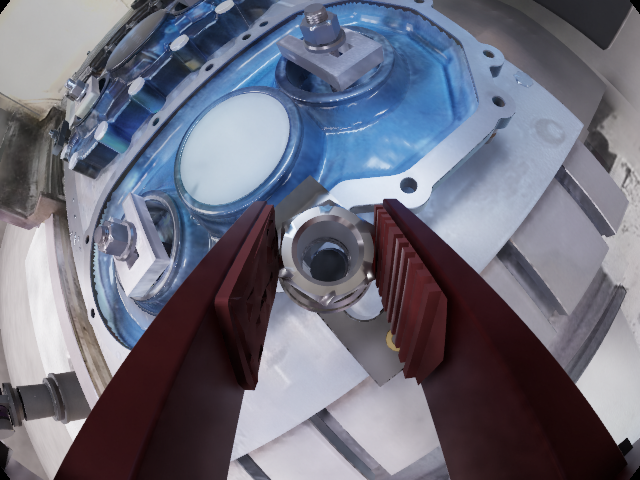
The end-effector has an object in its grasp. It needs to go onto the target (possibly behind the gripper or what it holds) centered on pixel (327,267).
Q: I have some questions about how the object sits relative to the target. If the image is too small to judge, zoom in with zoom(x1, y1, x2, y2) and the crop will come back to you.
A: zoom(230, 170, 400, 340)
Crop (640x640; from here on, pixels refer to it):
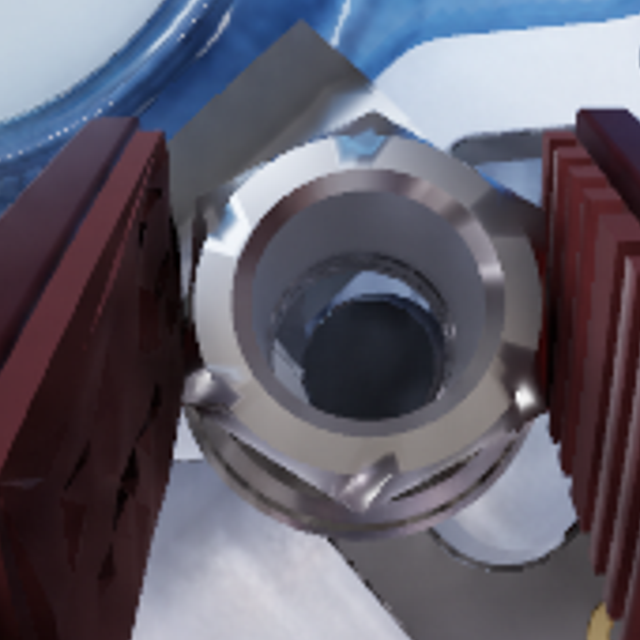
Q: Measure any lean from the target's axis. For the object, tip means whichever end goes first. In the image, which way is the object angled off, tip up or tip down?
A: Tip down
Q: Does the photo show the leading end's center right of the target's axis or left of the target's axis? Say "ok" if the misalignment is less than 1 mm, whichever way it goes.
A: ok
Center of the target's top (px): (368, 365)
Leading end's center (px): (359, 356)
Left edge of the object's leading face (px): (178, 353)
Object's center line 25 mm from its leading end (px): (368, 299)
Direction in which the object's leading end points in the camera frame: [0.00, 0.23, 0.97]
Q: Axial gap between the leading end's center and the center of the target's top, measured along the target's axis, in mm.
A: Hard to tell from nearly end-on: roughly 0 to 10 mm. A side view would settle it.
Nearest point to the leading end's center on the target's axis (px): (353, 359)
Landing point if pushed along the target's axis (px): (374, 362)
